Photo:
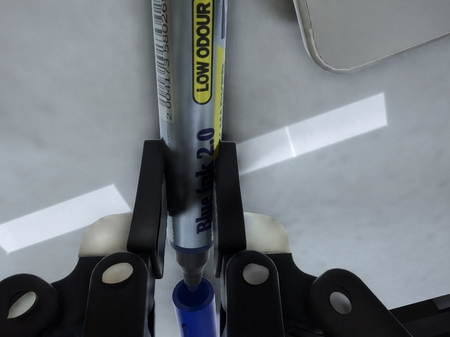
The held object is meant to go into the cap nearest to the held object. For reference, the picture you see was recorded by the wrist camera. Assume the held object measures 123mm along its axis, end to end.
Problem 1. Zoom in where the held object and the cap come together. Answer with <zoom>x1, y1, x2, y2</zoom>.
<zoom>140, 237, 240, 337</zoom>
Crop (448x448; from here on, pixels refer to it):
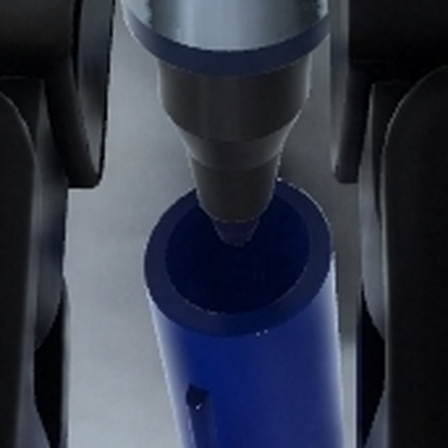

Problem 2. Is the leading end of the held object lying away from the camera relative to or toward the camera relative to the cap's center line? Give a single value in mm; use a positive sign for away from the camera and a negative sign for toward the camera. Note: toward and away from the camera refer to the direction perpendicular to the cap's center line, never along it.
0.2

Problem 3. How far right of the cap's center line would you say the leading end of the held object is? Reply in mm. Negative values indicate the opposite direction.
-0.1

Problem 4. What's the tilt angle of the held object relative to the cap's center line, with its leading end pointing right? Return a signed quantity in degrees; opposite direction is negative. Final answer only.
-5

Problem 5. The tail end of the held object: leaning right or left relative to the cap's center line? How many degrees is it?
5 deg right
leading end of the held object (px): x=235, y=241
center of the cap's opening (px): x=237, y=249
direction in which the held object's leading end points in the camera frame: [-0.05, 0.85, 0.53]
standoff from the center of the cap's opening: 1.0 mm
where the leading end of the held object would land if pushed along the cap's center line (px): x=236, y=247
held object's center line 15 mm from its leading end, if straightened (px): x=220, y=132
